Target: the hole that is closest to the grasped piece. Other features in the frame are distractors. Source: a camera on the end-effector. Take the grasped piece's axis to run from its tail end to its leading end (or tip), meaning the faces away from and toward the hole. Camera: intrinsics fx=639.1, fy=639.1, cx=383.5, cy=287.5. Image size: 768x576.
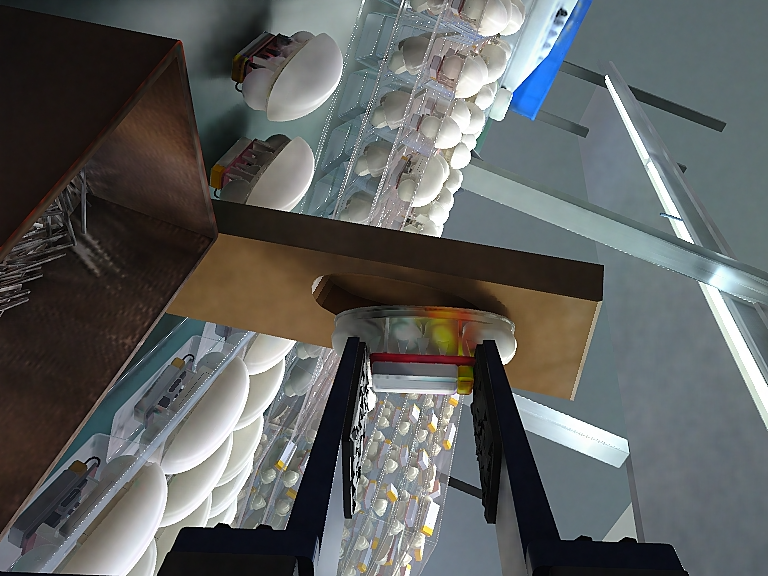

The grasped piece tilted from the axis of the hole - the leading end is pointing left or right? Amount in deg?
15° left
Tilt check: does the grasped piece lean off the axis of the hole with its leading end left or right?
Left
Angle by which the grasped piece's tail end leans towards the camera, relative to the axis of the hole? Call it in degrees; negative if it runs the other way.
-10
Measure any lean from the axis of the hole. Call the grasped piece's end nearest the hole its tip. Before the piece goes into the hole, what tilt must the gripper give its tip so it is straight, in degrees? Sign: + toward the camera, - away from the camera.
-10°
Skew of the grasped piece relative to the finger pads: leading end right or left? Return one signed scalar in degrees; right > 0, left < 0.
1
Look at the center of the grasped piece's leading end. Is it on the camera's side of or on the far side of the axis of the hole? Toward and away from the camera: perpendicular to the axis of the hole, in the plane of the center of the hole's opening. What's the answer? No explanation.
Camera's side
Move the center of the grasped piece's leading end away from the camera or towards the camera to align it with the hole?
Away
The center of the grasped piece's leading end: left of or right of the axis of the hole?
Right
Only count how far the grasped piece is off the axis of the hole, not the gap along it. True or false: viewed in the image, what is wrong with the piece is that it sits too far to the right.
True
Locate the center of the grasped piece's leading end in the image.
(423,325)
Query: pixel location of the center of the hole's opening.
(395,306)
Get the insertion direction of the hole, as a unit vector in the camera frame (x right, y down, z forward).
[0.28, -0.60, 0.75]
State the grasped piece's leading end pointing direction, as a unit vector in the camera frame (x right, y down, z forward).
[0.07, -0.78, 0.62]
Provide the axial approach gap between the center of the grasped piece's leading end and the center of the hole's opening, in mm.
8.9
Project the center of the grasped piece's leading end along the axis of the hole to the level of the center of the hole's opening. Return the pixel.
(429,308)
